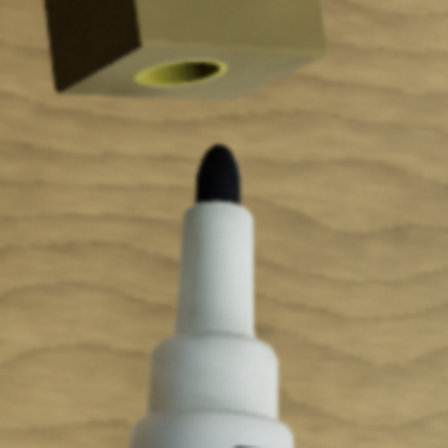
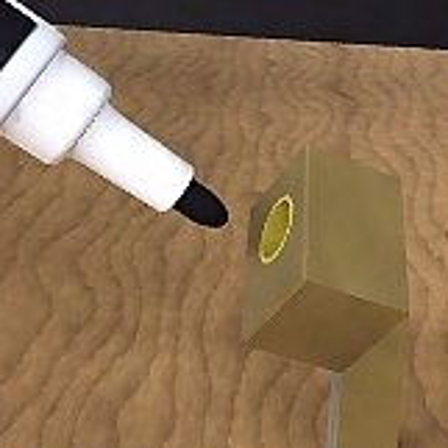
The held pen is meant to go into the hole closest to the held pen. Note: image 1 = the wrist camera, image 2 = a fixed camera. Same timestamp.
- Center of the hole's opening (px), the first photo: [181, 73]
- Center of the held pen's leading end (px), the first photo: [219, 145]
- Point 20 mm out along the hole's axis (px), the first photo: [208, 282]
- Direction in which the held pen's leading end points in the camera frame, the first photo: [0.02, -0.94, 0.34]
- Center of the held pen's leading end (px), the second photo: [226, 222]
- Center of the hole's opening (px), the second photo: [276, 229]
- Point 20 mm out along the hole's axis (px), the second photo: [125, 177]
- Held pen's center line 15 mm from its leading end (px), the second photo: [121, 152]
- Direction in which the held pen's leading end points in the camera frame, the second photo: [0.77, 0.58, 0.27]
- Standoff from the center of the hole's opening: 7.2 mm
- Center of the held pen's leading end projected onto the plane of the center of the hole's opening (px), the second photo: [279, 240]
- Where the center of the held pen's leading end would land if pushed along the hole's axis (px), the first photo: [209, 71]

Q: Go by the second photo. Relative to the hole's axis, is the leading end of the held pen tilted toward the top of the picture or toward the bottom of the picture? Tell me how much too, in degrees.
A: 15° down

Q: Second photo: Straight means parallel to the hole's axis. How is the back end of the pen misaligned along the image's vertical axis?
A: Tilted up

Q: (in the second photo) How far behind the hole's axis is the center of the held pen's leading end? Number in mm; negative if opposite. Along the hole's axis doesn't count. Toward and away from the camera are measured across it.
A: -2.5

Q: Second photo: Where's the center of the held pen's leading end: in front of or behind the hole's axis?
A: In front

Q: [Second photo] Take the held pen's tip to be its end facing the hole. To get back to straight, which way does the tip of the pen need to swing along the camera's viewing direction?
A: Away from the camera

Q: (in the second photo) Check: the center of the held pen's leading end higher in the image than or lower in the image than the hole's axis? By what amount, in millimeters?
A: 1.2 mm lower

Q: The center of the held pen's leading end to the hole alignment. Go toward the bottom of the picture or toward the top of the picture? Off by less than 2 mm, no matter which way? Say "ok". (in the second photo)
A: ok

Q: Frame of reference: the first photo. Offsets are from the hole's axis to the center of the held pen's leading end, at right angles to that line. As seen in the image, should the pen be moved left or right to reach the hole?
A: Left

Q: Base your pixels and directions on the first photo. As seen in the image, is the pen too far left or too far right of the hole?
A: Too far right
